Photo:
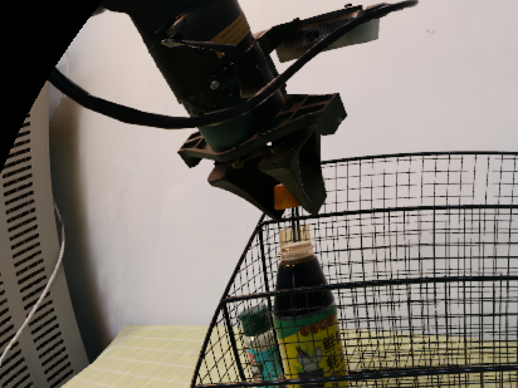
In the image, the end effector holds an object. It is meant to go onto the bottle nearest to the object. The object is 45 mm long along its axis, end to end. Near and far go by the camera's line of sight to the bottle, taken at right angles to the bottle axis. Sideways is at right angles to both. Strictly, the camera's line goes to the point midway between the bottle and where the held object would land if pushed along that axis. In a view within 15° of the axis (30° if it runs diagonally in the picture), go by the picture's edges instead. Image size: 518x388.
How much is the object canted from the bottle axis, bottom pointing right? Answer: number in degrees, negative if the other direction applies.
1

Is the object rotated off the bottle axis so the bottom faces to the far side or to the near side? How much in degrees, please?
far side, 1°

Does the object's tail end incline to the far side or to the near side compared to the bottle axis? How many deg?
near side, 1°

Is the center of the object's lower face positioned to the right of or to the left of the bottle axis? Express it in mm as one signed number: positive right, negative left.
1

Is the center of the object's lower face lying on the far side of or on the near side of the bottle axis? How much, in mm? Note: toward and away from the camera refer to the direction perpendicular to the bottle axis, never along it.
Can't tell exactly from this view: somewhere between 18 mm to the near side and 7 mm to the far side. A closer look or another angle would help.
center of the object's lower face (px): (294, 205)
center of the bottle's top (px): (295, 245)
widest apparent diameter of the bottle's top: 32 px
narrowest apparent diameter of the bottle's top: 5 px
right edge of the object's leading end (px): (313, 201)
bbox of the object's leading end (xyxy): [275, 201, 313, 210]
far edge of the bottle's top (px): (295, 242)
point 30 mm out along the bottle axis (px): (292, 207)
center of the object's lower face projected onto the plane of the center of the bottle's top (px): (297, 244)
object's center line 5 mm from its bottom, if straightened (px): (293, 199)
